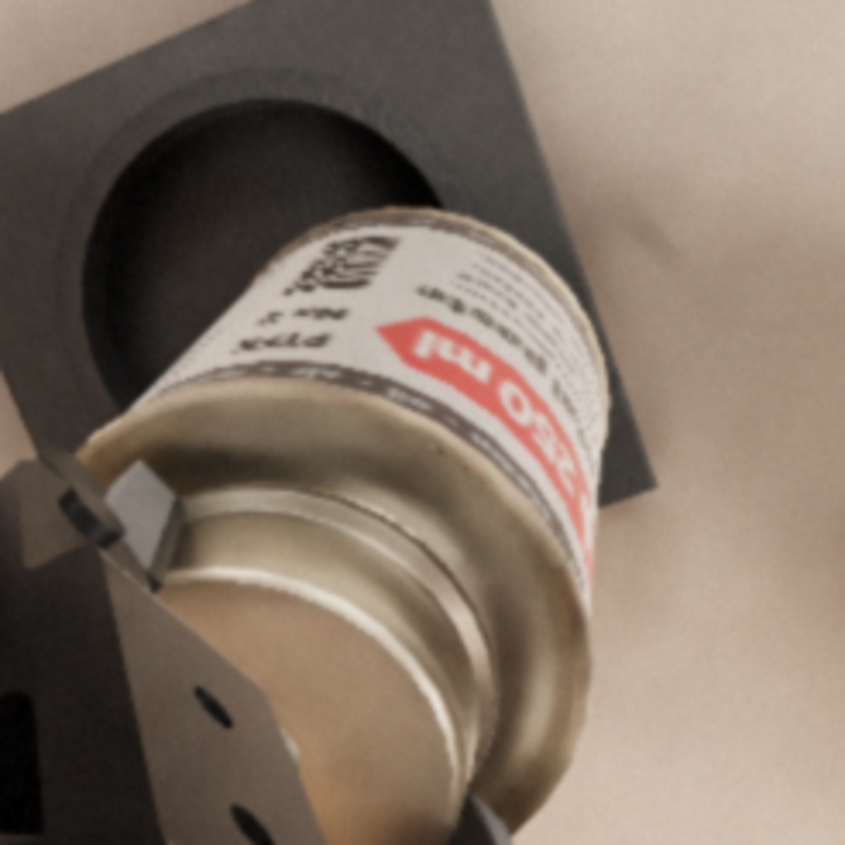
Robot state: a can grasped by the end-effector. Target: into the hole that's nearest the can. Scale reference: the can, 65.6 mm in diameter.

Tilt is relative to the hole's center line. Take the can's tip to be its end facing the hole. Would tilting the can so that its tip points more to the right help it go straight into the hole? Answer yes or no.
no

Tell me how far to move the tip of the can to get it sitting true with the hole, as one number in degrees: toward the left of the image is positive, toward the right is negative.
6°

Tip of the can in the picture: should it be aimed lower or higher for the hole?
lower

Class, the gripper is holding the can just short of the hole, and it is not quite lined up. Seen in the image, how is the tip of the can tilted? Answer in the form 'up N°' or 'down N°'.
up 14°

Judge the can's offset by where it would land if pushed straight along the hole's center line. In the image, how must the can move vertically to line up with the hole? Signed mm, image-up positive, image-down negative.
+15.3 mm

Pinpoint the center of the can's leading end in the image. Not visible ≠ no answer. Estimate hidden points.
[409, 402]

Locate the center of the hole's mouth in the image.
[270, 302]

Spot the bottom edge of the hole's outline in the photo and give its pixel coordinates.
[273, 493]

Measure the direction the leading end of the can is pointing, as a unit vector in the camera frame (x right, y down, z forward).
[0.21, -0.45, 0.87]

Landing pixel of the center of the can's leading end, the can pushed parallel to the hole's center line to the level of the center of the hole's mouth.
[415, 388]

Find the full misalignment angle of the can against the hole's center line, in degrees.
15
